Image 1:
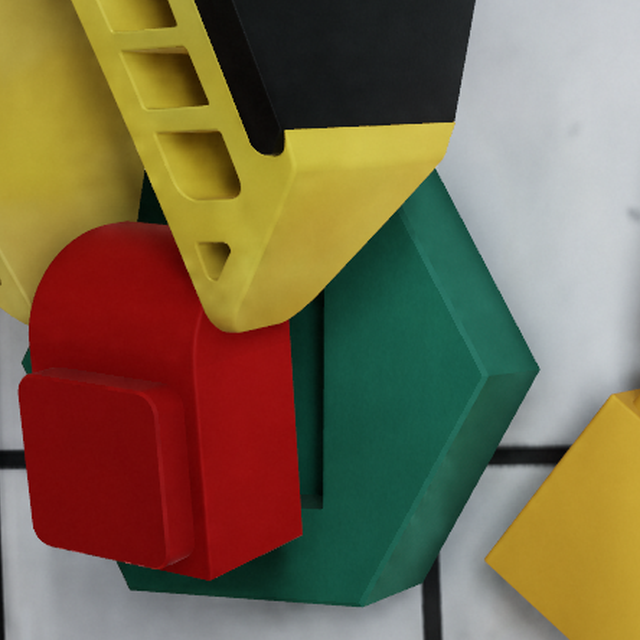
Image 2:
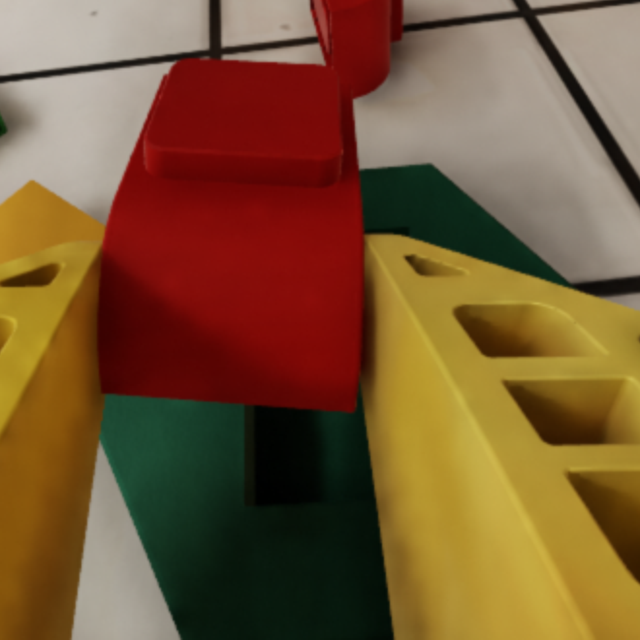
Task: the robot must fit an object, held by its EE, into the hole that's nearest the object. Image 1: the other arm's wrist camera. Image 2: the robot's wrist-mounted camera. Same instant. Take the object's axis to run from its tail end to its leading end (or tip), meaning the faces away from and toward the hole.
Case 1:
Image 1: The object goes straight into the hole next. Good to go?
Not yet. Swing the object's tail end 10° toward the top of the picture and 9° nearer to the camera, pivoting on its leading end. Turn it 4° anticlockwise, as seen from its tail end. Shift the object 1 mm toward the top of the picture and 13 mm further from the camera. Then push it straight in.
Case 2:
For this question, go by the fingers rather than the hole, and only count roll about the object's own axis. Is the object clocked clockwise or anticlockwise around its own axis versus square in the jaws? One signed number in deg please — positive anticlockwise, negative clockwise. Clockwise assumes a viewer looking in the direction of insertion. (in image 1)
-6
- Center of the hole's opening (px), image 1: (242, 369)
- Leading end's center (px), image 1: (214, 378)
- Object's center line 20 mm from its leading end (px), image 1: (109, 411)
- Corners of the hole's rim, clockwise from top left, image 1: (163, 232), (324, 232), (323, 509), (162, 500)
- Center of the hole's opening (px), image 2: (339, 346)
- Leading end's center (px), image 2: (242, 265)
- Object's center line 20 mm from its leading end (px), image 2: (244, 155)
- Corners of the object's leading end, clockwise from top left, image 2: (167, 167), (343, 177), (355, 412), (96, 393)
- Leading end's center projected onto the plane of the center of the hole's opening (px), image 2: (261, 353)
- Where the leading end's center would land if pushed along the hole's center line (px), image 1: (309, 369)
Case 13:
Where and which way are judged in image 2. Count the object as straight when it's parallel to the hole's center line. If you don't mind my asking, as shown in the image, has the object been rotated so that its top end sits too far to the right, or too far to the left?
Its top end sits 8° too far to the right.
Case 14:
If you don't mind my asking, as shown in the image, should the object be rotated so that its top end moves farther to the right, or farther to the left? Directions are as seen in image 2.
Its top end should move 8° farther to the left.
